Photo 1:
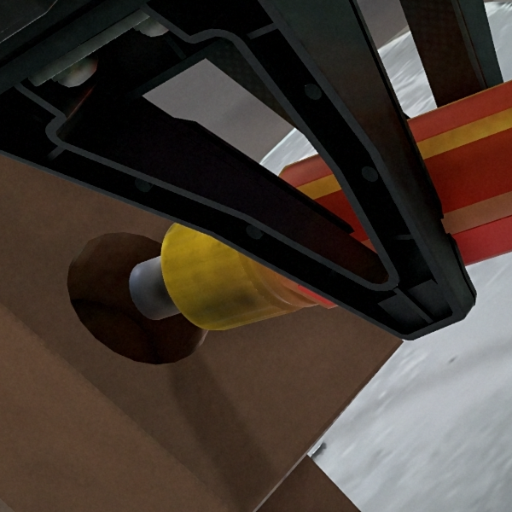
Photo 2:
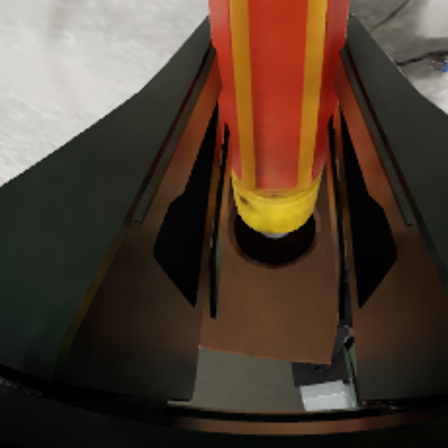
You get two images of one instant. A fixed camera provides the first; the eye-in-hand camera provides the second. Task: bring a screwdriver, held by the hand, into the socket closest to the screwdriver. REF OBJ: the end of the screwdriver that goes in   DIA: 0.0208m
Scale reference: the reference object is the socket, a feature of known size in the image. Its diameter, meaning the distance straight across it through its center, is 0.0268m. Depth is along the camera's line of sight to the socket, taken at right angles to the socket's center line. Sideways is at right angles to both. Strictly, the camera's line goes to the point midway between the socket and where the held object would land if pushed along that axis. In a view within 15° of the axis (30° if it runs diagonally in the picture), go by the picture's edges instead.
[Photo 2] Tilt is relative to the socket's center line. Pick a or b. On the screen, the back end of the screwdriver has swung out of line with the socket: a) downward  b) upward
b
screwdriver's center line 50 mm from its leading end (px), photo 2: x=275, y=122
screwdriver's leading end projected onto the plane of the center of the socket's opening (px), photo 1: x=141, y=300
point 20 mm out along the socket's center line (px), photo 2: x=273, y=224
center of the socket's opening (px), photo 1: x=139, y=297
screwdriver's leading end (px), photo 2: x=275, y=224
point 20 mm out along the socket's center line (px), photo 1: x=184, y=233
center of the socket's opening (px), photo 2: x=274, y=226
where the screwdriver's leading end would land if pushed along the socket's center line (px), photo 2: x=275, y=224
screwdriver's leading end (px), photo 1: x=147, y=292
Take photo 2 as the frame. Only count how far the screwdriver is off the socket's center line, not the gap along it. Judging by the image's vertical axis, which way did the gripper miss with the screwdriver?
Up
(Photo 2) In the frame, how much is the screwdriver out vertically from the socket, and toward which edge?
1 mm, toward the top edge
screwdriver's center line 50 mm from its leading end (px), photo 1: x=362, y=217
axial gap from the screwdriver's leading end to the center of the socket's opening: 3 mm
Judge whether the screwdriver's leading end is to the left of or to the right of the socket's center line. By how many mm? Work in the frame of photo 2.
0 mm
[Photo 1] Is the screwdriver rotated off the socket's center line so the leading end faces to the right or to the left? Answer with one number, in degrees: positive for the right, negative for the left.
-25
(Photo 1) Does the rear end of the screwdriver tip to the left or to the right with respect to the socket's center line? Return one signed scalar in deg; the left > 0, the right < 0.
-25
